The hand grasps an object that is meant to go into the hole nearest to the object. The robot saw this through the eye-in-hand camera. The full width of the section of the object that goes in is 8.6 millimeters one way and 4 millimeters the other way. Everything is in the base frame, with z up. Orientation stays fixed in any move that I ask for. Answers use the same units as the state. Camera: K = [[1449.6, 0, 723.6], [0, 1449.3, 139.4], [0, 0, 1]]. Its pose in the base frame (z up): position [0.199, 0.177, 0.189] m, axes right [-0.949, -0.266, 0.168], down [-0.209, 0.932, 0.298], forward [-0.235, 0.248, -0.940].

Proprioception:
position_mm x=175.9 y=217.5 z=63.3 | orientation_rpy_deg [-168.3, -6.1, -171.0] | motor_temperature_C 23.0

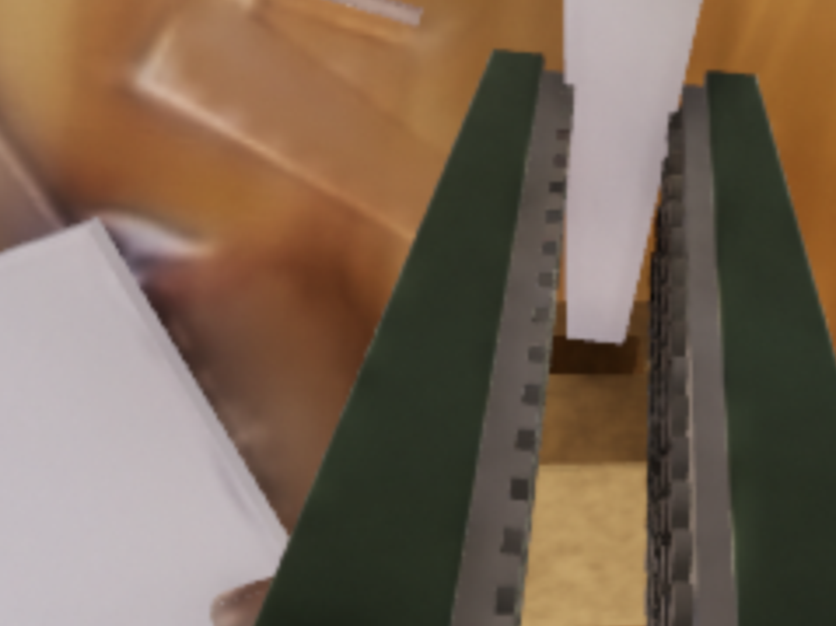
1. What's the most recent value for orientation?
[-168.3, -6.1, -171.0]

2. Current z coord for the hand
63.3 mm
